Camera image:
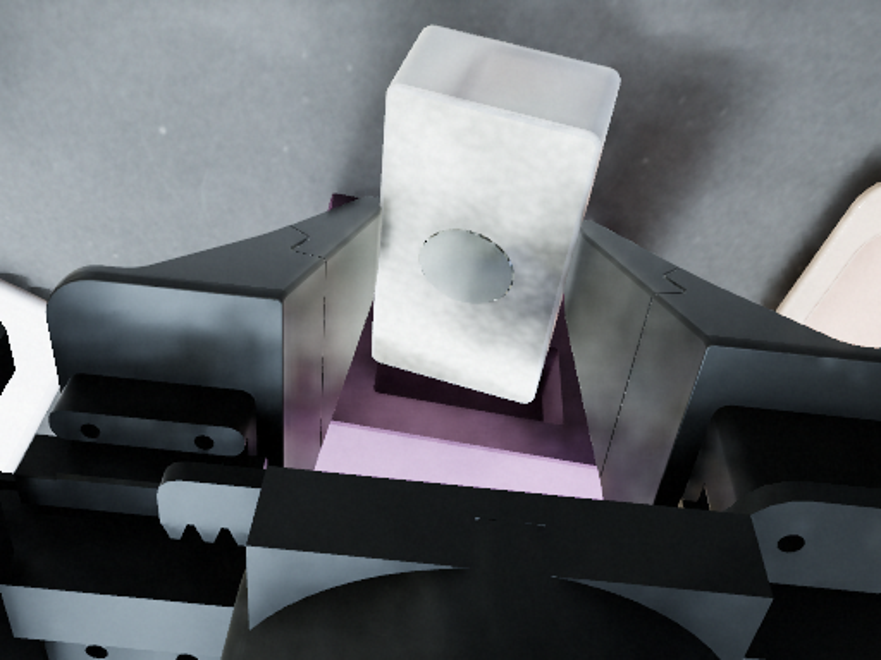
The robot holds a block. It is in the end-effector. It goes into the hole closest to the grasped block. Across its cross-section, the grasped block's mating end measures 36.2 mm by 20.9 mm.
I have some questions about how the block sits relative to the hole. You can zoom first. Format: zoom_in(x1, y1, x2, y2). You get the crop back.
zoom_in(130, 0, 660, 530)
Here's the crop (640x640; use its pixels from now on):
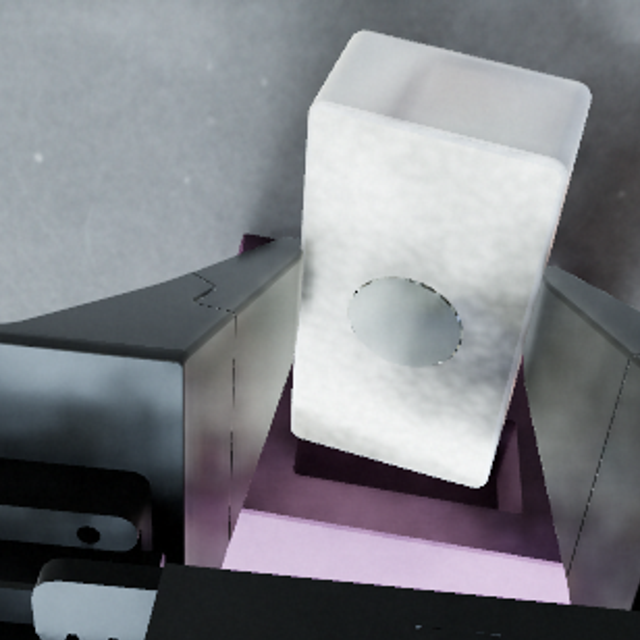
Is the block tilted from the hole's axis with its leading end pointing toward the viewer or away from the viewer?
away
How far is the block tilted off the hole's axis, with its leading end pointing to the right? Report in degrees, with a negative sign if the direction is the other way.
3.5
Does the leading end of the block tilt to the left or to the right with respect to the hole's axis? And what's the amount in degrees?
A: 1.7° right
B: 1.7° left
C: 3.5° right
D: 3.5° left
C
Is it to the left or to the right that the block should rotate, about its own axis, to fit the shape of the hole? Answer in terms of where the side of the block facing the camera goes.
right
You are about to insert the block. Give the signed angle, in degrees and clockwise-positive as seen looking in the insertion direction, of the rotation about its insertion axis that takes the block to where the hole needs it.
-12.2°
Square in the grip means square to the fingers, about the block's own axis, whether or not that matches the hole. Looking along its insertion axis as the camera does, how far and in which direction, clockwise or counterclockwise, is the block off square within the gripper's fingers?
It's 12.7° clockwise off square in the fingers.
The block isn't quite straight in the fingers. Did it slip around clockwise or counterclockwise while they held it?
It slipped around clockwise, 12.7 degrees.
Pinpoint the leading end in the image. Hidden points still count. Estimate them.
(400, 422)
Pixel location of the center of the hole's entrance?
(410, 445)
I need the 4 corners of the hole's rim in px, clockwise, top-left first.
(306, 382), (515, 420), (523, 514), (292, 473)
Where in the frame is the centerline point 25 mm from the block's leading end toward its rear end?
(416, 326)
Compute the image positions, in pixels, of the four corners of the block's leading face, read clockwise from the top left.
(325, 358), (506, 408), (482, 492), (289, 437)
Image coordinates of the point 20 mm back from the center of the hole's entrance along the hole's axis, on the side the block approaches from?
(434, 361)
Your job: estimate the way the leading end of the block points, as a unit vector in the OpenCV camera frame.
[-0.09, 0.66, 0.74]
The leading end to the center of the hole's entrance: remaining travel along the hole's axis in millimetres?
4.8 mm
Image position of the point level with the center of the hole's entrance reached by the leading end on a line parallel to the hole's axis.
(395, 442)
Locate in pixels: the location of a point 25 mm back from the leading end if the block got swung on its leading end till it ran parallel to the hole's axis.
(430, 311)
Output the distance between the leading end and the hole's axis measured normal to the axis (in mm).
2.9
